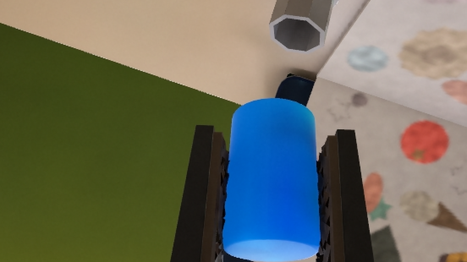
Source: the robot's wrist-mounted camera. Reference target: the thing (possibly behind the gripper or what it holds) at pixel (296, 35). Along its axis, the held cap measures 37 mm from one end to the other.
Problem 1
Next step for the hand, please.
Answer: Swing the held cap's rear end 12.0° to the left and 5.8° away from the viewer, pivoting on its leading end. Move the held cap 3 mm toward the viewer. Then slide it straight on.
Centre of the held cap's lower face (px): (273, 121)
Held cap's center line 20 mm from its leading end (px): (272, 185)
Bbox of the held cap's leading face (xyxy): [232, 97, 314, 140]
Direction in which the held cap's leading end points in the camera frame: [0.02, -0.85, 0.53]
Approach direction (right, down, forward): [0.24, -0.86, 0.46]
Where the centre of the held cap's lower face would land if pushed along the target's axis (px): (295, 41)
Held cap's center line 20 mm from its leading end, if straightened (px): (256, 185)
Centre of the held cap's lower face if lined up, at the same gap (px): (274, 116)
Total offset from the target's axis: 3 mm
